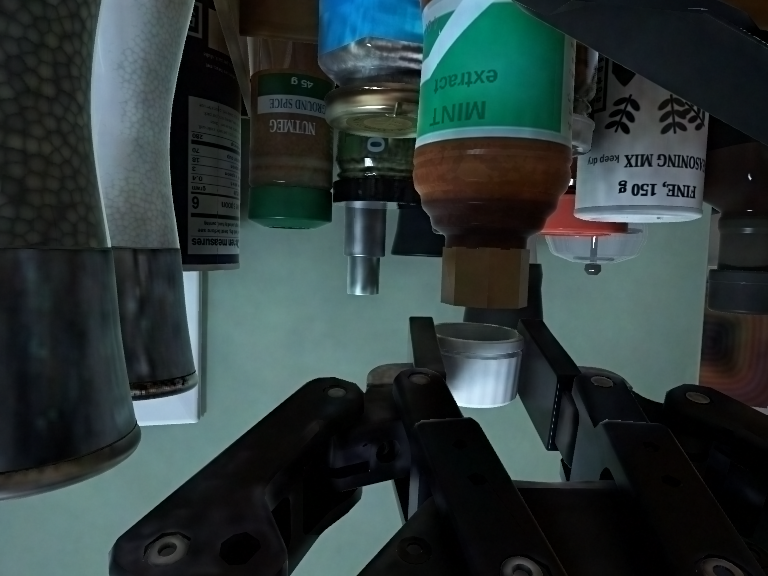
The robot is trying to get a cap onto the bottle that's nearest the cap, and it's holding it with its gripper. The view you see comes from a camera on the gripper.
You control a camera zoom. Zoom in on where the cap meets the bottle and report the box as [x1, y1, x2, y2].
[370, 260, 560, 450]
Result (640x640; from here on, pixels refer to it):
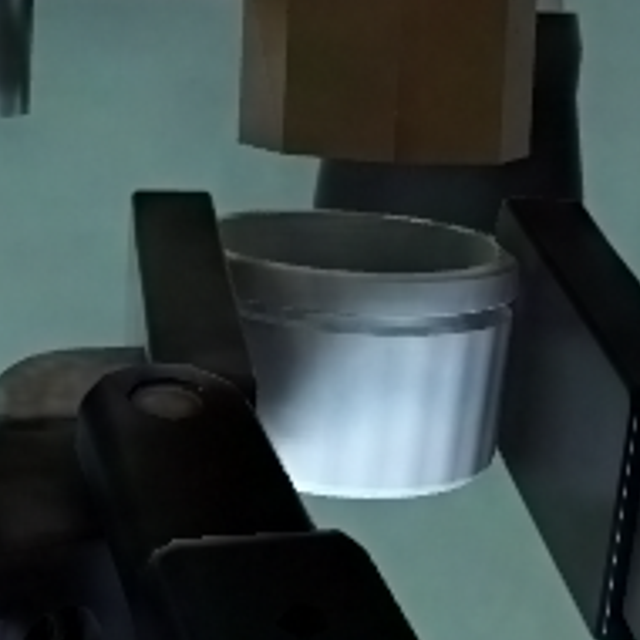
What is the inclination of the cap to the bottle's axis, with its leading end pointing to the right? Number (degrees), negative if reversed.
1
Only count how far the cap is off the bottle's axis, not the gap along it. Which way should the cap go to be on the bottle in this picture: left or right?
right
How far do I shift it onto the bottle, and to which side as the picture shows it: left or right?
2 mm to the right
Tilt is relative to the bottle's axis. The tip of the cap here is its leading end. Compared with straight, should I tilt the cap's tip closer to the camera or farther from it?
Farther from the camera.
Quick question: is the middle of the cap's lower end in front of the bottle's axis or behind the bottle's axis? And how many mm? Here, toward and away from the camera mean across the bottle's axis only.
Hard to tell from this view: probably between 5 mm in front and 9 mm behind. I'd look again from closer, or from another side.
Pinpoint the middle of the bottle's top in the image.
[382, 149]
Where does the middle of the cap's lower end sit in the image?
[349, 240]
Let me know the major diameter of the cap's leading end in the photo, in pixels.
343 px
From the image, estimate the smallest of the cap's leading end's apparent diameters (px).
66 px
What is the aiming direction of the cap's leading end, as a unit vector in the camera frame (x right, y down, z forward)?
[0.04, -0.99, -0.13]
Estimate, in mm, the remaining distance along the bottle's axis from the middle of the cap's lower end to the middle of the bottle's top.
9 mm
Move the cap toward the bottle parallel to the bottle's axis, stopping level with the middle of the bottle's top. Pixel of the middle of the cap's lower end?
[353, 143]
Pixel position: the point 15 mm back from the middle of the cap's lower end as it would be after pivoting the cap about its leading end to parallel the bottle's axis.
[342, 406]
